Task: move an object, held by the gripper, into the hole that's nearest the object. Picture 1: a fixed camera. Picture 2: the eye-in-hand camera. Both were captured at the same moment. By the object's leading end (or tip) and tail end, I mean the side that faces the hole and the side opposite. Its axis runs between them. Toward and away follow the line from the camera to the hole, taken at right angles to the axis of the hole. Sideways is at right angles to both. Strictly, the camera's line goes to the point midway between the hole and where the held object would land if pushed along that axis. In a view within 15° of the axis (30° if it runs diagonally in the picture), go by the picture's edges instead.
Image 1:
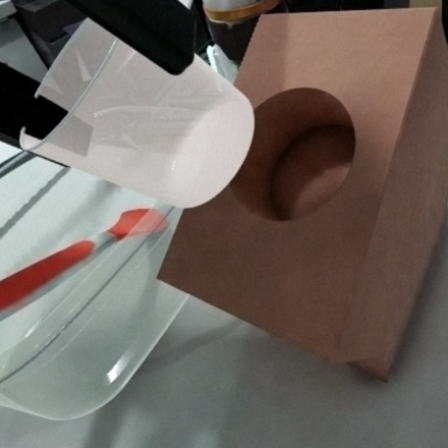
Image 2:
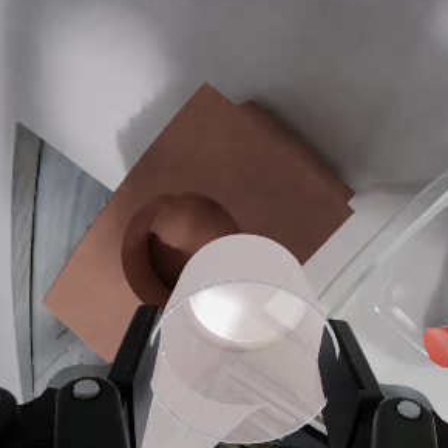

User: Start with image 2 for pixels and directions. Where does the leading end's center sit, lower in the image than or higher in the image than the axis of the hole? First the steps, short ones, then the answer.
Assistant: Leading end at x=243, y=294, hole at x=180, y=256
Gap along the axis ≈ 6.3 mm
Pushed straight in, it lands at x=245, y=290
Its miss has a component of 34.1 px down in the image
Scale that way ≈ 2.75 px/mm
Offset = 34.1 / 2.75 = 12.4 mm
Answer: Lower
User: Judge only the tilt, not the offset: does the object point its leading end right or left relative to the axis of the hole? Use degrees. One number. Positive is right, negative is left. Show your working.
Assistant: Leading end at x=243, y=294
30 mm back along its center line: x=243, y=336
If it were straight, that would be at x=228, y=317
The difference has a component of 13.7 px right
At about 3.56 px/mm, that's 13.7 / 3.56 = 3.8 mm
Its tail end leans asin(3.8 / 30) = 7° that way, so its leading end points left
Answer: -7
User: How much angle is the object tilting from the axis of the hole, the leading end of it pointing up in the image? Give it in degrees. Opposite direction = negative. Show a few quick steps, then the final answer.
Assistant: Leading end at x=243, y=294
30 mm back along its center line: x=243, y=336
If it were straight, that would be at x=228, y=317
The difference has a component of 19.5 px down in the image
At about 3.45 px/mm, that's 19.5 / 3.45 = 5.7 mm
Its tail end leans asin(5.7 / 30) = 11° that way, so its leading end points up in the image
Answer: 11
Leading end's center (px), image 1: x=211, y=150
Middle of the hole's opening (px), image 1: x=286, y=151
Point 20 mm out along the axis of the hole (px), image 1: x=253, y=124
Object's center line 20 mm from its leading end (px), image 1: x=162, y=121
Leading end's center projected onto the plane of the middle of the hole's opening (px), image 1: x=222, y=157
